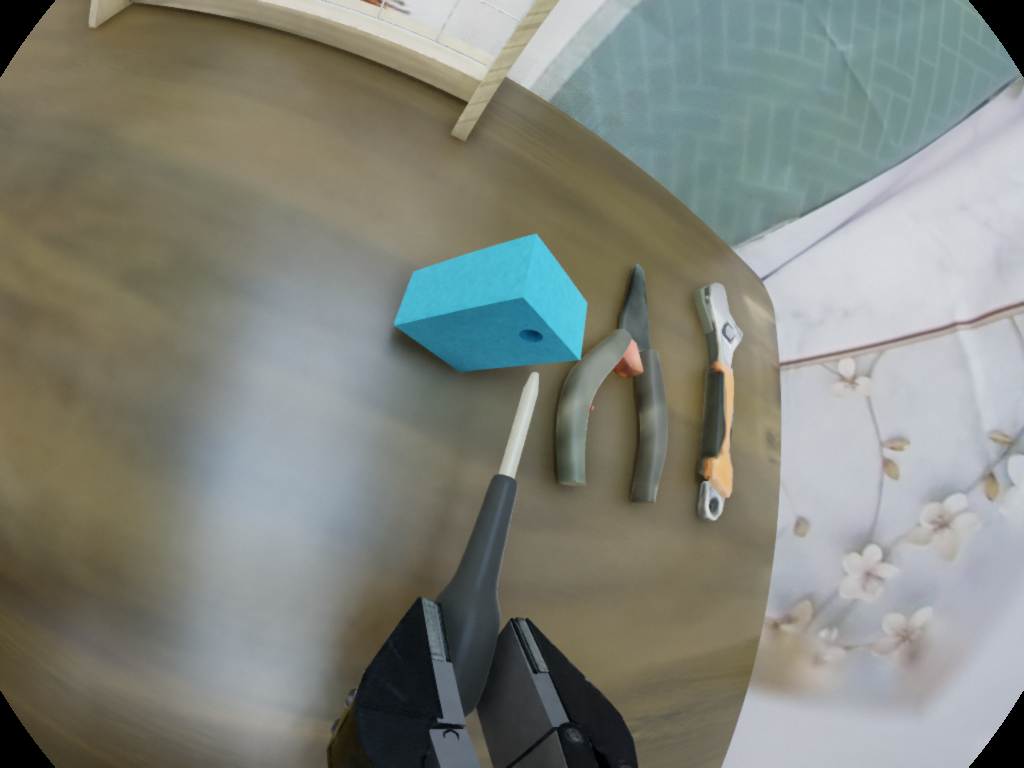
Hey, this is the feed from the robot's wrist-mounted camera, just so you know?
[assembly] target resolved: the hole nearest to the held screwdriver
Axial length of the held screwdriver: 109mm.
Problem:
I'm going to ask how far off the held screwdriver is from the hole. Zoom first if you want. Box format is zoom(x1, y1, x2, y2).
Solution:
zoom(420, 230, 680, 490)
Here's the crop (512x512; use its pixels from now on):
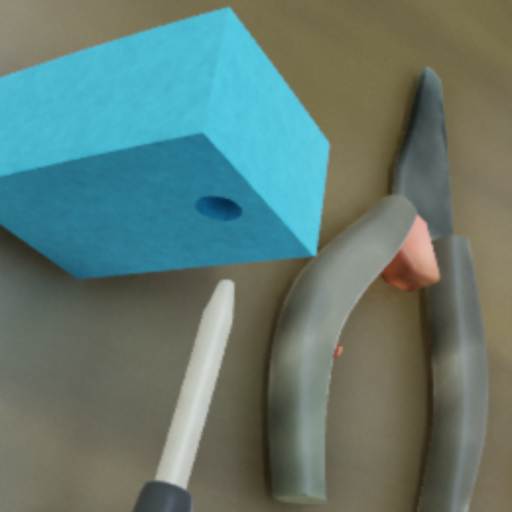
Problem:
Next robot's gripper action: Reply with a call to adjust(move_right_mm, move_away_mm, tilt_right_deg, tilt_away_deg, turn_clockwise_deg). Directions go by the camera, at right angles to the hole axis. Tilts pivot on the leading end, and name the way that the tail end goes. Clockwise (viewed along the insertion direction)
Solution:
adjust(-3.9, 15.1, 5, 1, 0)
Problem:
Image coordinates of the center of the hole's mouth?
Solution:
[218, 208]
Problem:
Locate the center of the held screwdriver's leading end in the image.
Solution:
[227, 283]
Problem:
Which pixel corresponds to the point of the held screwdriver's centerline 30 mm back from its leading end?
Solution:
[177, 459]
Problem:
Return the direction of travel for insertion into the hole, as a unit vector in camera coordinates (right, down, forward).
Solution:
[0.19, -0.91, 0.37]
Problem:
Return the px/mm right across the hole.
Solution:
5.3
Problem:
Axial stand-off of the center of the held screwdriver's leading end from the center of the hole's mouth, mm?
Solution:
21.4 mm
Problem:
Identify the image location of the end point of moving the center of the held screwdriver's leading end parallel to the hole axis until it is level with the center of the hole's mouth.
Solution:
[247, 171]
